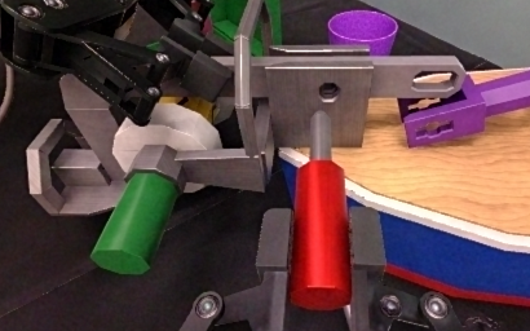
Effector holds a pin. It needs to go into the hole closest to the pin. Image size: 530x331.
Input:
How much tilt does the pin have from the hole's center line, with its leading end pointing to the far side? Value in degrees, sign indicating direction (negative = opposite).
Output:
-1

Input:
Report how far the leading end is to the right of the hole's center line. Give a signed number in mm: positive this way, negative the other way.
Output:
-4

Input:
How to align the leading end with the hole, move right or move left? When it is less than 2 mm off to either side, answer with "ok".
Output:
Right

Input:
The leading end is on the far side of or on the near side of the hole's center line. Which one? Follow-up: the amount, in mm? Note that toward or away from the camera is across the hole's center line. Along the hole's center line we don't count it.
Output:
7 mm to the near side

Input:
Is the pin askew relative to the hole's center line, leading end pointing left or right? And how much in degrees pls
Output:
0°
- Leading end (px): [320, 114]
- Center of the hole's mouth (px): [329, 92]
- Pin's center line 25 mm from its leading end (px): [320, 157]
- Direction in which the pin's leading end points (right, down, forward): [0.03, -0.74, 0.67]
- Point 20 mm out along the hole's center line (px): [329, 118]
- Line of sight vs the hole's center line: 35°
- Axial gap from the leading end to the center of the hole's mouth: 26 mm
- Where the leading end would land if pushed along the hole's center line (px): [320, 79]
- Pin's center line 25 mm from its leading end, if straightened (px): [320, 157]
